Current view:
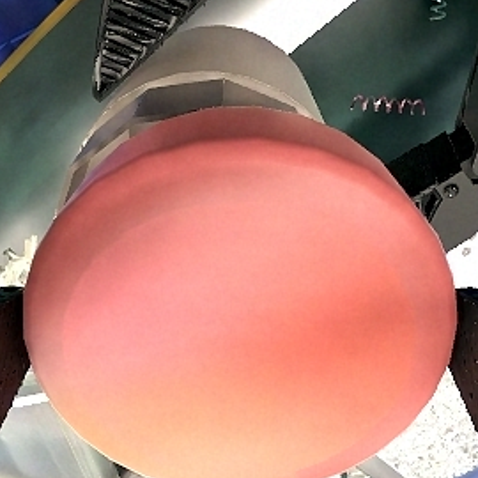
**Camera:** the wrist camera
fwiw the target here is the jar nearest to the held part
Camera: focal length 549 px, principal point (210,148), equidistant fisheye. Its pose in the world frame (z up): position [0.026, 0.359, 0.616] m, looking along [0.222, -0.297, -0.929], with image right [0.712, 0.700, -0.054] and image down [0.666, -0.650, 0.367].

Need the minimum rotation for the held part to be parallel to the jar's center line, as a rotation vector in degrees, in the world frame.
[4, 3, 0]

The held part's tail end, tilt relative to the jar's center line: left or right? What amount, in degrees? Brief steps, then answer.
Leading end at (239,287)
20 mm back along its center line: (239,342)
If it were straight, that would be at (238,349)
The difference has a component of 0.1 px right
At about 5.46 px/mm, that's 0.1 / 5.46 = 0.0 mm
Its tail end leans asin(0.0 / 20) = 0° that way
Answer: 0°

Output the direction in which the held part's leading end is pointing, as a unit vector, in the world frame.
[0.06, -0.07, -1.00]

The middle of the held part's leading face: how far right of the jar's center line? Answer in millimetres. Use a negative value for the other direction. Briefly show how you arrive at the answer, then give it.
Leading end at (239,287), jar at (201,257)
Gap along the axis ≈ 10.8 mm
Pushed straight on, it lands at (240,259)
Its miss has a component of 38.5 px right
Scale that way ≈ 4.33 px/mm
Offset = 38.5 / 4.33 = 8.9 mm
Answer: 8.9

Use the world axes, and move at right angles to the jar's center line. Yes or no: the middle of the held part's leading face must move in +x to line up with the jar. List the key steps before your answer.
Move right ≈ -8.9 mm, along [0.75, 0.67, 0.00]
Move away from the camera ≈ 0.0 mm, along [0.67, -0.75, 0.00]
x: -8.9 × 0.75 + 0.0 × 0.67 = -6.7 mm
Answer: No

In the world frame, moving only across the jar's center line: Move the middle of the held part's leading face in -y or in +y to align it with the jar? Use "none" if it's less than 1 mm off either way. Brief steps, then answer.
Move right ≈ -8.9 mm, along [0.75, 0.67, 0.00]
Move away from the camera ≈ 0.0 mm, along [0.67, -0.75, 0.00]
y: -8.9 × 0.67 + 0.0 × -0.75 = -6.0 mm
Answer: -y

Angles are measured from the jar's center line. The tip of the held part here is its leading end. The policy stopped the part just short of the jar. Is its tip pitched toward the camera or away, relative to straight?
Its tip is pitched away from the camera.

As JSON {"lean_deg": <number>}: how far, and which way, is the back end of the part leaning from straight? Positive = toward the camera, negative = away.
{"lean_deg": 5}
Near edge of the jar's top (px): (209,107)
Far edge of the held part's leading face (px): (227,418)
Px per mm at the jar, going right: 4.3
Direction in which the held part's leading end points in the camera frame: [0.05, -0.28, 0.96]
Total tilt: 5°
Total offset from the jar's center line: 8.9 mm
